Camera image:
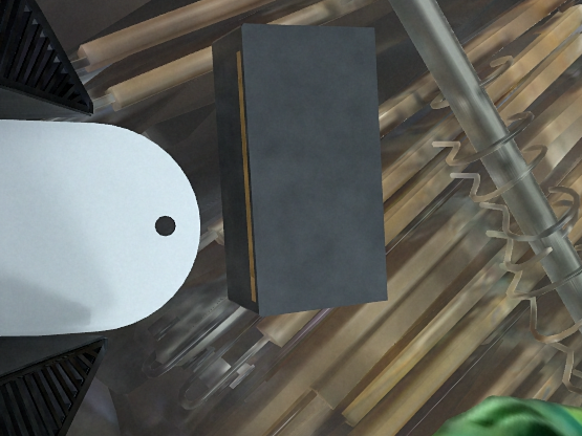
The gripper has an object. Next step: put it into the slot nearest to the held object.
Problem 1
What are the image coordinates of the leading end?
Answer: (199, 225)
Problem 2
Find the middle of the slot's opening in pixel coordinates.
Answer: (246, 178)
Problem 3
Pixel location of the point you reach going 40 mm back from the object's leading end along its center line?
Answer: (27, 228)
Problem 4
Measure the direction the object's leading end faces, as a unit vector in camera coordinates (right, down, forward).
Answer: [0.88, -0.02, 0.47]
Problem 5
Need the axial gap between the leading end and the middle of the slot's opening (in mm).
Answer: 12.3 mm
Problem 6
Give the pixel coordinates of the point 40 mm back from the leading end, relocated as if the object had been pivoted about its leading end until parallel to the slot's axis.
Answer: (27, 238)
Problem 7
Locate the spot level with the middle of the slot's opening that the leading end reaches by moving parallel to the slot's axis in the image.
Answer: (246, 221)
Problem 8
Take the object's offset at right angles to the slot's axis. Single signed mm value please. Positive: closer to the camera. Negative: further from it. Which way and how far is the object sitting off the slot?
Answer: -2.3
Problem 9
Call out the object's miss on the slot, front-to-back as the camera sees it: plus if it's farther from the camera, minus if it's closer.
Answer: +2.3 mm
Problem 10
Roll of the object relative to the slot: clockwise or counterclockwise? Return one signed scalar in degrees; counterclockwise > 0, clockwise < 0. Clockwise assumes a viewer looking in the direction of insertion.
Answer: 4
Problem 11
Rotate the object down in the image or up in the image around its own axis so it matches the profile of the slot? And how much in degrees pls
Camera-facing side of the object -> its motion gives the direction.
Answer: Down, 4°
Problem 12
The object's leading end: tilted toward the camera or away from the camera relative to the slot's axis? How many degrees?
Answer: Away, 1°
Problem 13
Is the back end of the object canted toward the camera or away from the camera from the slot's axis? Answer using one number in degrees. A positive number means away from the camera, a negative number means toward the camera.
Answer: -1
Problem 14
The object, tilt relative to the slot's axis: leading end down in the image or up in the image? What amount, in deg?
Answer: Down, 3°
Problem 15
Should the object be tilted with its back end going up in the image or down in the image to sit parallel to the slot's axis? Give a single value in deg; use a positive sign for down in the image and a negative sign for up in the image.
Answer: 3
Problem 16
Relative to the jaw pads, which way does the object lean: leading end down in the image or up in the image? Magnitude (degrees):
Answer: Down, 1°
